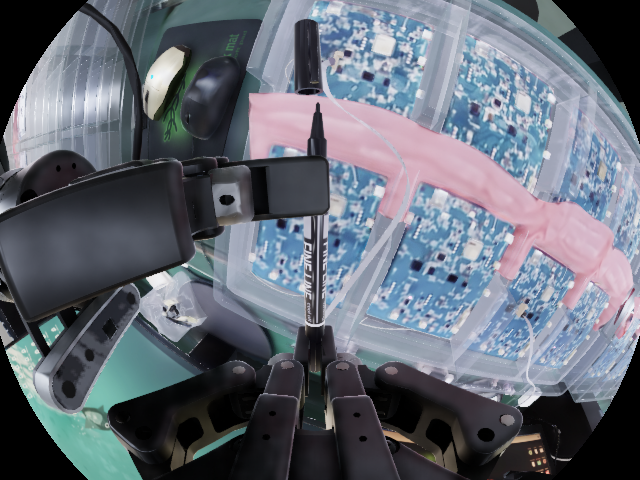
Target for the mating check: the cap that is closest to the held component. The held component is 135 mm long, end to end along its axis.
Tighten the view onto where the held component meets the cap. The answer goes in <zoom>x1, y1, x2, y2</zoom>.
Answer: <zoom>270, 50, 370, 150</zoom>
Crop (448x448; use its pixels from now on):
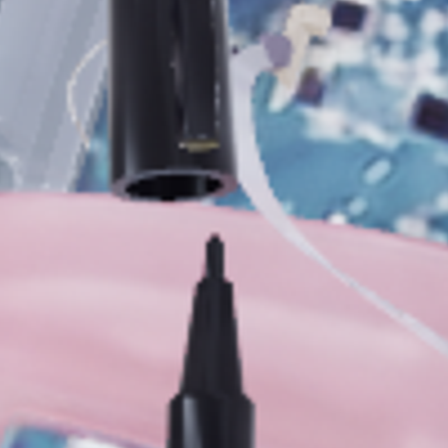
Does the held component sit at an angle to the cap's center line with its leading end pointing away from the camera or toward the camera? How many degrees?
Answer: Away, 1°
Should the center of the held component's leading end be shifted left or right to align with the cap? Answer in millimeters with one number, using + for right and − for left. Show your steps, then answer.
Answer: Leading end at (214, 234), cap at (174, 187)
Gap along the axis ≈ 4.5 mm
Pushed straight in, it lands at (212, 185)
Its miss has a component of 38.6 px right
Scale that way ≈ 11.97 px/mm
Offset = 38.6 / 11.97 = 3.2 mm
Answer: -3.2
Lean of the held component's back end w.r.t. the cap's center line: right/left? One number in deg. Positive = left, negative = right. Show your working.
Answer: Leading end at (214, 234)
10 mm back along its center line: (212, 346)
If it were straight, that would be at (219, 346)
The difference has a component of 6.5 px left
At about 12.0 px/mm, that's 6.5 / 12.0 = 0.5 mm
Its back end leans asin(0.5 / 10) = 3° that way, so its leading end points right
Answer: +3
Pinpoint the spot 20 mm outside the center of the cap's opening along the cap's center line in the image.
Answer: (182, 411)
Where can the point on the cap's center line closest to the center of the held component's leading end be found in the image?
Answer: (176, 235)
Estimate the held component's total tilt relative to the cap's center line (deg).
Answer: 3°
